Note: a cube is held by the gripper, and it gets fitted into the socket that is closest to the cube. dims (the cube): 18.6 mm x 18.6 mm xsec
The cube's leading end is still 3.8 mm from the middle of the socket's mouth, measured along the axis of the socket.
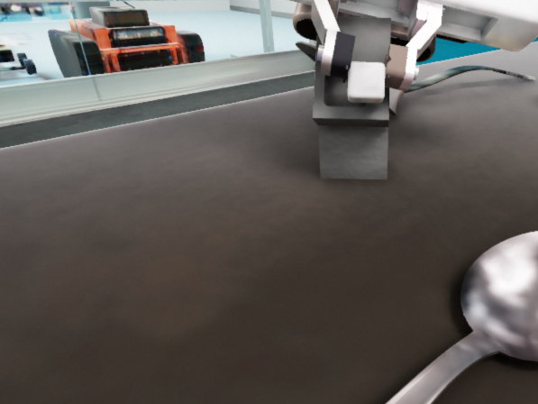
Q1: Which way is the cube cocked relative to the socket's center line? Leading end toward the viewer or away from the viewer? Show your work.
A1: If it were straight, the cube would be seen about 17° from end-on
It's seen about 10° from end-on
Its rear end leans 17 - 10 = 7° toward the viewer, so its leading end points away from the viewer
Answer: away
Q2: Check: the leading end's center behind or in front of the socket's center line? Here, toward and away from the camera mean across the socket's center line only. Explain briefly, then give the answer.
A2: Leading end at (365, 86), socket at (345, 85)
Gap along the axis ≈ 3.8 mm
Pushed straight in, it lands at (365, 88)
Its miss has a component of 7.2 px toward the viewer
Scale that way ≈ 1.74 px/mm
Offset = 7.2 / 1.74 = 4.1 mm
Answer: in front
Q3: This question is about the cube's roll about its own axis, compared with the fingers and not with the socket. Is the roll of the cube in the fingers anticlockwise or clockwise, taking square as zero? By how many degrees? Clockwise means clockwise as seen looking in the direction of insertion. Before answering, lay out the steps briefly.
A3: Across its leading end, its midline runs from (349, 85) to (381, 87)
Square in the fingers, that would run from (349, 83) to (381, 89)
So it's rolled about 8° anticlockwise
Answer: 8 degrees anticlockwise
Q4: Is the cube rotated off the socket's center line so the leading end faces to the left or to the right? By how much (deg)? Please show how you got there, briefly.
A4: Leading end at (365, 86)
10 mm back along its center line: (366, 82)
If it were straight, that would be at (364, 80)
The difference has a component of 0.9 px to the right
At about 1.93 px/mm, that's 0.9 / 1.93 = 0.5 mm
Its rear end leans asin(0.5 / 10) = 3° that way, so its leading end points to the left
Answer: 3 degrees left
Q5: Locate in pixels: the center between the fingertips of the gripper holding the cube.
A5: (365, 78)
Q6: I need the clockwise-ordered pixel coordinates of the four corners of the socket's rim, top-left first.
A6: (325, 64), (367, 65), (366, 106), (323, 105)
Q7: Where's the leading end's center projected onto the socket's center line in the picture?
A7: (345, 83)
